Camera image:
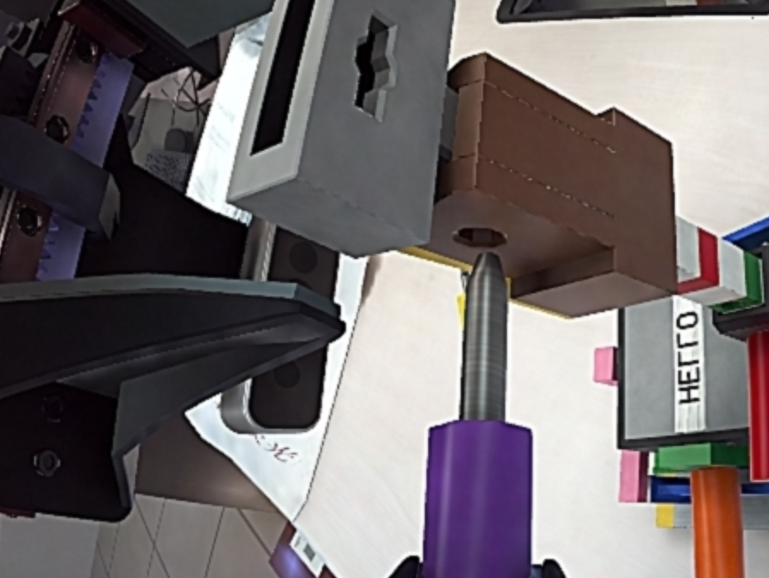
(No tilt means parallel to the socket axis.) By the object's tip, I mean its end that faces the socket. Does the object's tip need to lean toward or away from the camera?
It needs to lean toward the camera.

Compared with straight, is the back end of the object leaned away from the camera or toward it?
Toward the camera

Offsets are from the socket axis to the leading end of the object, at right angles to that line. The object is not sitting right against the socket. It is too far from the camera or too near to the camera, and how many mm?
Too far from the camera, by 2 mm.

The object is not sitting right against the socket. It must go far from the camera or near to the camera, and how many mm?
Near to the camera, by 2 mm.

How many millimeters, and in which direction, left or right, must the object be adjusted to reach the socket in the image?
2 mm, left

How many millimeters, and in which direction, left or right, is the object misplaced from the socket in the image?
2 mm, right
